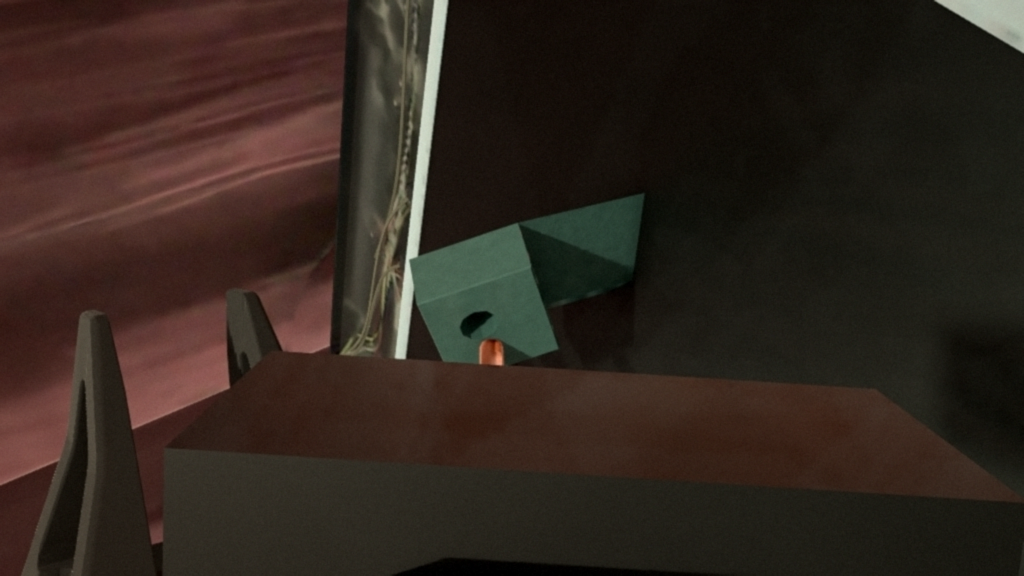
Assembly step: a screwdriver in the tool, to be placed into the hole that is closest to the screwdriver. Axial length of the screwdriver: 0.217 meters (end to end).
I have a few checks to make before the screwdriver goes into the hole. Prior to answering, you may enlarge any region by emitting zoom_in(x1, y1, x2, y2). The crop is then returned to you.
zoom_in(430, 290, 540, 400)
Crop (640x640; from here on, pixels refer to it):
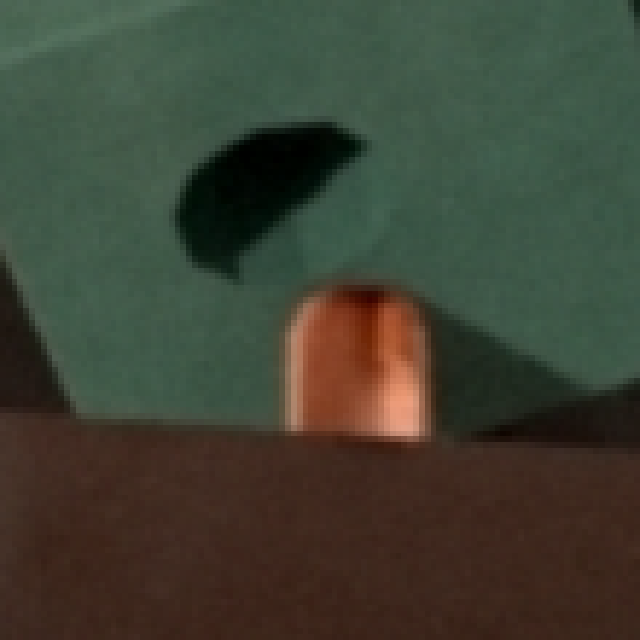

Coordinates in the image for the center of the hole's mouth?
(285, 204)

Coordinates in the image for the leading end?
(357, 333)

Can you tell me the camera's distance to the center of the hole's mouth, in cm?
26.2 cm

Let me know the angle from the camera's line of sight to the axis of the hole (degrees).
43

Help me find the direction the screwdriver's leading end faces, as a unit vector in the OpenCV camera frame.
[0.00, -0.63, 0.78]

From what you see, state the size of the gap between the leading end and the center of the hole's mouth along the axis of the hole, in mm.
0.6

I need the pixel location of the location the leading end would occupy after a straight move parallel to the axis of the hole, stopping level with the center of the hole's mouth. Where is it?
(355, 324)

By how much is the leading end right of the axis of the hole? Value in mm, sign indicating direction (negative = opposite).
1.7

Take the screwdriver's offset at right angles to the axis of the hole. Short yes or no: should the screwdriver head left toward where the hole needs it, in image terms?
Yes

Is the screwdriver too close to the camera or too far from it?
Too far

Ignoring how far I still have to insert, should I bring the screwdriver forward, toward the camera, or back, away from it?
I should bring it forward.

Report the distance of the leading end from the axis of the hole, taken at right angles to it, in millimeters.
8.2
